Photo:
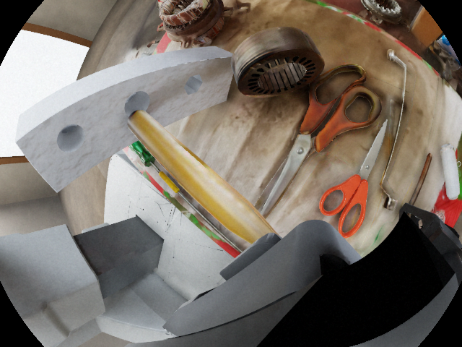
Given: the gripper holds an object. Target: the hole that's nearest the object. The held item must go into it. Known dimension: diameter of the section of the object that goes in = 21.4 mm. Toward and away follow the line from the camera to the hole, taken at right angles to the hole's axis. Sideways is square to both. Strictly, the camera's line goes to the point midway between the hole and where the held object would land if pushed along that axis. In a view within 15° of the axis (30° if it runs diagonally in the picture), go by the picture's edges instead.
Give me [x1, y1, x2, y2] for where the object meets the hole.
[90, 60, 200, 170]
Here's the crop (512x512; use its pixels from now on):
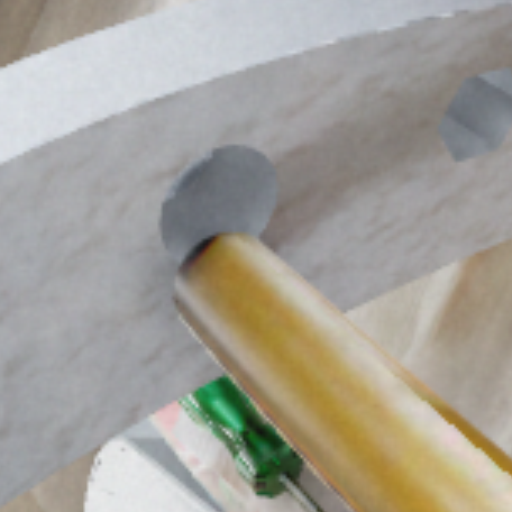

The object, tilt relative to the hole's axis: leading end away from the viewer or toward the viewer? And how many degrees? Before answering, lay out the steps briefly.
Leading end at (214, 273)
50 mm back along its center line: (359, 425)
If it were straight, that would be at (353, 426)
The difference has a component of 4.1 px away from the viewer
At about 3.58 px/mm, that's 4.1 / 3.58 = 1.1 mm
Its tail end leans asin(1.1 / 50) = 1° that way, so its leading end points toward the viewer
Final answer: Toward, 1°

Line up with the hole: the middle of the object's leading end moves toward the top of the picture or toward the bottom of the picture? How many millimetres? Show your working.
Leading end at (214, 273), hole at (220, 207)
Gap along the axis ≈ 7.0 mm
Pushed straight in, it lands at (199, 256)
Its miss has a component of 47.7 px toward the bottom of the picture
Scale that way ≈ 5.21 px/mm
Offset = 47.7 / 5.21 = 9.2 mm
Final answer: Up, 9.2 mm

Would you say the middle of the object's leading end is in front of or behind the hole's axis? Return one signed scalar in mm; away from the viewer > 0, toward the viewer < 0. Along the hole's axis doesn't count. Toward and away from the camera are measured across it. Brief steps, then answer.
Leading end at (214, 273), hole at (220, 207)
Gap along the axis ≈ 7.0 mm
Pushed straight in, it lands at (199, 256)
Its miss has a component of 20.6 px away from the viewer
Scale that way ≈ 3.83 px/mm
Offset = 20.6 / 3.83 = 5.4 mm
Final answer: +5.4

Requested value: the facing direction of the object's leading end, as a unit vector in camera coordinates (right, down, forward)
[-0.73, -0.64, 0.23]

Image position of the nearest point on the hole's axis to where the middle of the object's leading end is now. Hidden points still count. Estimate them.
(235, 223)

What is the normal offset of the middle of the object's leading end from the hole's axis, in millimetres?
10.6 mm
